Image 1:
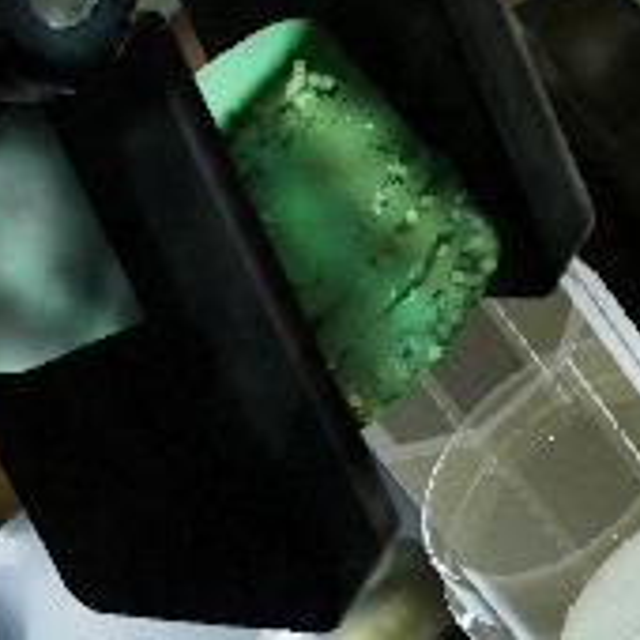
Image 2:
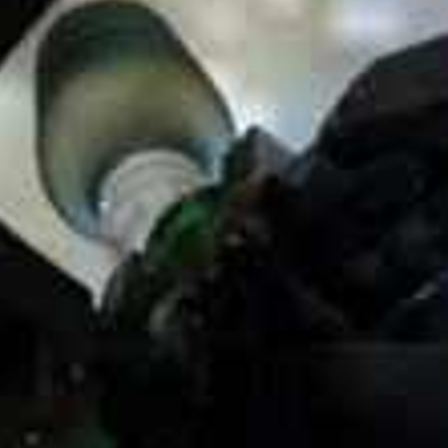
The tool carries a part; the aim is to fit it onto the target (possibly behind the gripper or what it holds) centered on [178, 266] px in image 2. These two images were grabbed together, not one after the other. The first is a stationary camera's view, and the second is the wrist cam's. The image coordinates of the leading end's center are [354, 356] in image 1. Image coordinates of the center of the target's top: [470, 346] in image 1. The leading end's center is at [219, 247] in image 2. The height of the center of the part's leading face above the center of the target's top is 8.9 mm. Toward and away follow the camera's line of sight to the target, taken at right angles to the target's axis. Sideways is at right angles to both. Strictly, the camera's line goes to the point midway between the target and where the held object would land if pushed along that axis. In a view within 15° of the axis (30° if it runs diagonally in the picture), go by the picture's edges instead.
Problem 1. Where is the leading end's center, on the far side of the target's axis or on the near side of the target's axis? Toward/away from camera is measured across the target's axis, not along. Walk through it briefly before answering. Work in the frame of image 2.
Image 2: leading end at [219, 247], target at [178, 266]
Image 1: leading end at [354, 356], target at [470, 346]
Let g be the gap along the axis, d the offset away from image 2's camera, and s the offset to the right in image 2
s ≈ 7.5 mm
In image 2 it looks -0.8 mm out along the axis: 0.42 g + 0.91 d - 0.05 s = -0.8
In image 1 it looks 4.3 mm out along the axis: 0.85 g + 0.52 d - 0.11 s = 4.3
Solving: g = 8.8 mm, d = -4.5 mm
=> near side
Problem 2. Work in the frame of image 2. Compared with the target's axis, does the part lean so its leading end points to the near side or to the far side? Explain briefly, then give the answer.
If it were straight, the part would be seen about 25° from end-on
It's seen about 38° from end-on
Its back end leans 38 - 25 = 13° to the far side, so its leading end points to the near side
=> near side
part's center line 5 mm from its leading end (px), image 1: [306, 301]
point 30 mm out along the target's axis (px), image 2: [207, 347]
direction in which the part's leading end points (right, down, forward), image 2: [-0.23, -0.47, 0.85]
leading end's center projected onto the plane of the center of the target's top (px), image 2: [209, 227]
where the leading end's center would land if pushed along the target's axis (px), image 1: [426, 445]
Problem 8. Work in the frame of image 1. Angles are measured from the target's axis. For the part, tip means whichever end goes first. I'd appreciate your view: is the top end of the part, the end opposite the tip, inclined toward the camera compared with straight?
No
